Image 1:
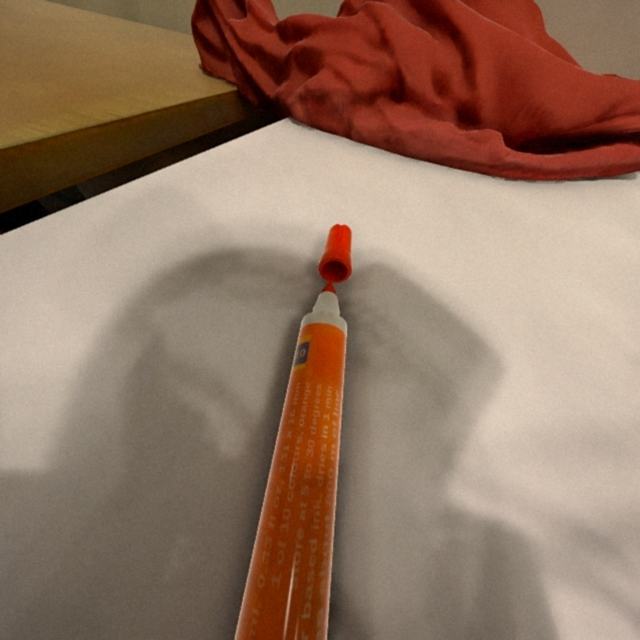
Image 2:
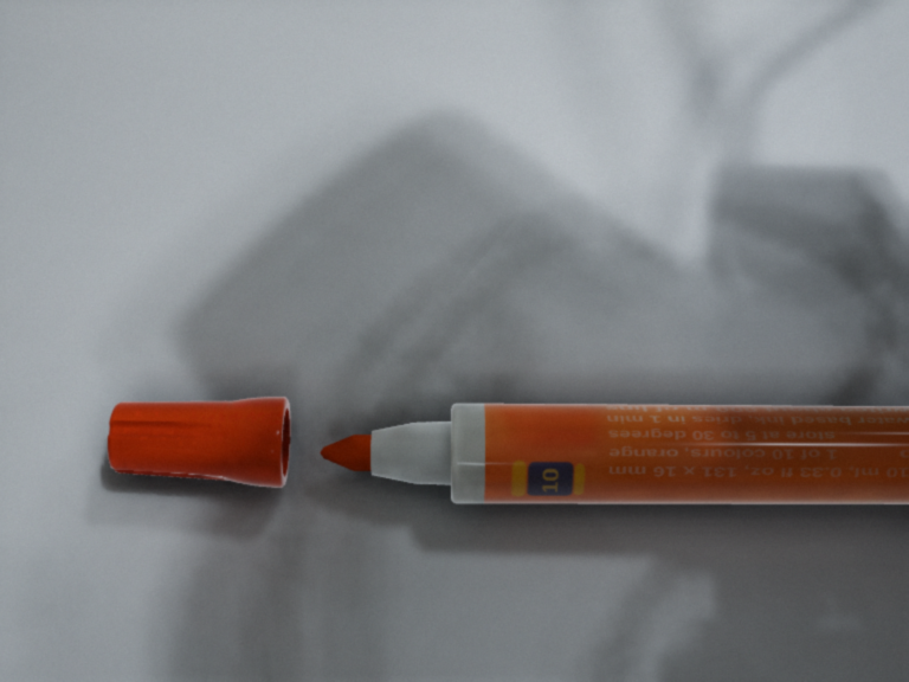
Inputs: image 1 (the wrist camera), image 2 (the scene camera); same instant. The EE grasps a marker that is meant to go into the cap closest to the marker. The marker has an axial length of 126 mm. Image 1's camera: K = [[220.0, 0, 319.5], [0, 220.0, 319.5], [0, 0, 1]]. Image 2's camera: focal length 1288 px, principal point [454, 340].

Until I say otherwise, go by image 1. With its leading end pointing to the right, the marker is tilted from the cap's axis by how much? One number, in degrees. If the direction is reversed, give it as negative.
-1
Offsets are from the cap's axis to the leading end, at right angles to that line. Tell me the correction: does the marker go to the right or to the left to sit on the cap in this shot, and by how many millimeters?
To the right, 1.1 millimeters
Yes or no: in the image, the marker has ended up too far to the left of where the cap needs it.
Yes
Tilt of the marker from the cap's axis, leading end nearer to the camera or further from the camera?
Further
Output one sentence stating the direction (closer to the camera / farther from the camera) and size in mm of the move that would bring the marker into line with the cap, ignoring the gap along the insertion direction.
Move it 1.5 mm closer to the camera.
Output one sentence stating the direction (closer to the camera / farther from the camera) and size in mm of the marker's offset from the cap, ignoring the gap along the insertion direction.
The marker is 1.5 mm farther from the camera.
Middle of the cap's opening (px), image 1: [334, 271]
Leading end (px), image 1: [330, 282]
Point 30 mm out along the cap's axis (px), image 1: [325, 330]
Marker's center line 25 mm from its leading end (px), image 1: [323, 332]
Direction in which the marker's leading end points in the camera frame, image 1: [0.12, -0.80, 0.59]
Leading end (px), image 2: [319, 452]
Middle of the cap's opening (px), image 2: [285, 442]
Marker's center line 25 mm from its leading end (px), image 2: [471, 453]
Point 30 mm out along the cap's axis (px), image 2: [469, 447]
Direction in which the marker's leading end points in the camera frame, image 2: [-1.00, 0.00, 0.00]
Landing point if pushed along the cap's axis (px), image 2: [286, 451]
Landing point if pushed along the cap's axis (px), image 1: [331, 273]
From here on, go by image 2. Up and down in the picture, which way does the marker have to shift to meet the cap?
Up
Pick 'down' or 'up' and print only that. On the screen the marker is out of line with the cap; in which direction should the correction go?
up
